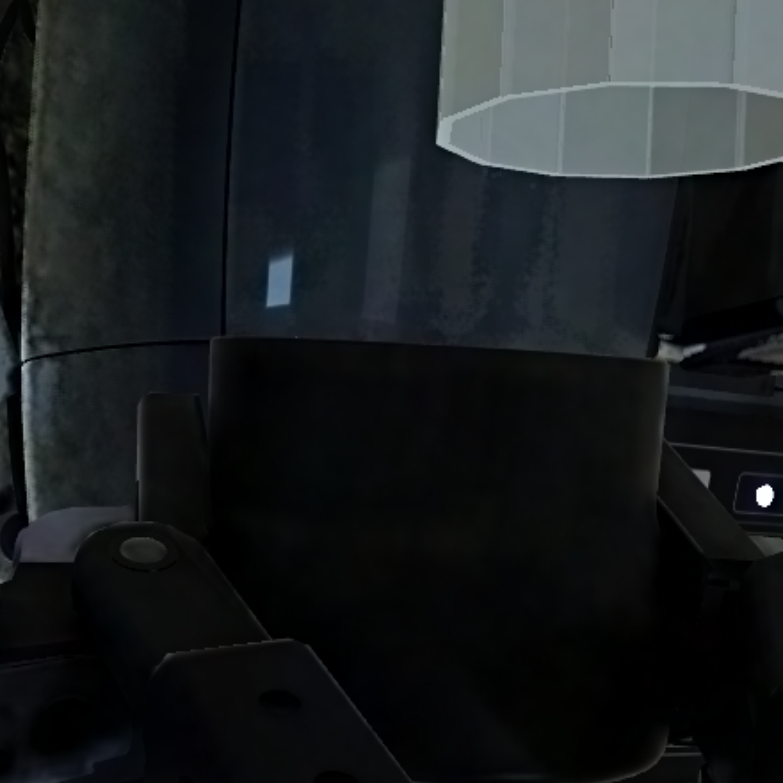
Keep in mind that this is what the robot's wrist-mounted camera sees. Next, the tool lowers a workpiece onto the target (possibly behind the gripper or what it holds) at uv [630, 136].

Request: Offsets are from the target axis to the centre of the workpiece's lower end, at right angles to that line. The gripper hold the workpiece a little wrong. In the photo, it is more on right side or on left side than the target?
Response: Left side
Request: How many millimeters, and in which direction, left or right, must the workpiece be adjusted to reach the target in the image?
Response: 19 mm, right
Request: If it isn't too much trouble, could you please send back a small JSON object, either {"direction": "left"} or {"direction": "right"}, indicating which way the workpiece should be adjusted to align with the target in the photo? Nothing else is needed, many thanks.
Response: {"direction": "right"}
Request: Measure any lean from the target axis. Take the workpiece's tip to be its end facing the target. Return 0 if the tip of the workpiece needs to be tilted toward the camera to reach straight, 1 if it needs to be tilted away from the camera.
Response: 1
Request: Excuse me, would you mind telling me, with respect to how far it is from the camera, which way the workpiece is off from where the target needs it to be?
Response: Too near the camera
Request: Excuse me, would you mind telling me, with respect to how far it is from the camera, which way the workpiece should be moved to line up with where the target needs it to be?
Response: Farther from the camera
